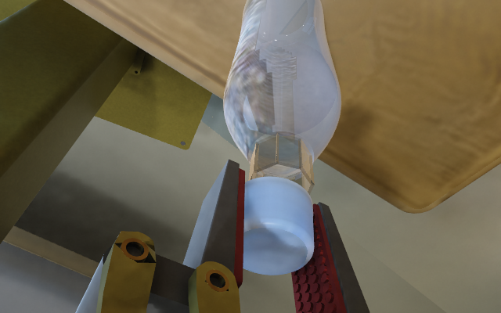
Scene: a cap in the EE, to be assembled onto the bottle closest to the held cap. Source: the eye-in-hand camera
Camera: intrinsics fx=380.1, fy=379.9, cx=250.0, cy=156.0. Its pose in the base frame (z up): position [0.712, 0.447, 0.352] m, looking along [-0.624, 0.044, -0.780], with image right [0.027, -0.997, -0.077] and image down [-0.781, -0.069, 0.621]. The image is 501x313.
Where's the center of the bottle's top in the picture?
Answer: [280, 187]

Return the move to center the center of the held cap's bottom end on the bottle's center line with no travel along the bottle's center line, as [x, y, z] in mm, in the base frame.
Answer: [4.1, -3.1, 0.0]

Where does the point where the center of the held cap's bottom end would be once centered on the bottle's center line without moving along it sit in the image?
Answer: [280, 197]

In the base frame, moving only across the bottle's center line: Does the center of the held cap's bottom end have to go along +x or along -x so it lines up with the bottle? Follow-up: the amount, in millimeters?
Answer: +x, 4.1 mm

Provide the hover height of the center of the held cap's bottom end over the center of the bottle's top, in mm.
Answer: 6.0 mm

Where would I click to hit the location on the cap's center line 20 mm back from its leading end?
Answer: [269, 246]

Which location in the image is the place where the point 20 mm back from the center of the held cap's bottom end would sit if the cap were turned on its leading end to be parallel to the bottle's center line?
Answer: [269, 245]

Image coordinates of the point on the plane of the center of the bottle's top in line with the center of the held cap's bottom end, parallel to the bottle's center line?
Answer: [272, 194]

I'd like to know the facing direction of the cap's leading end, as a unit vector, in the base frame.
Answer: [0.02, 0.00, -1.00]

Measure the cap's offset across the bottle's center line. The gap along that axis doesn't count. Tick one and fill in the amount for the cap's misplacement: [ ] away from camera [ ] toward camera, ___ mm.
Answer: Away from camera, 4.0 mm

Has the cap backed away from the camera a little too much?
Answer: Yes

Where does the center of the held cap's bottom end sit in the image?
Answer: [271, 204]

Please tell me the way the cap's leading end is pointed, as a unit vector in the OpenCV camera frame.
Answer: [0.08, -0.63, 0.77]

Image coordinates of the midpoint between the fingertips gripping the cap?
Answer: [266, 208]

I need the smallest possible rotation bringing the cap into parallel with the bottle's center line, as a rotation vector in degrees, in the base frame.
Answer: [0, 1, 0]

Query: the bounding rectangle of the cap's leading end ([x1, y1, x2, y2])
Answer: [231, 174, 312, 231]
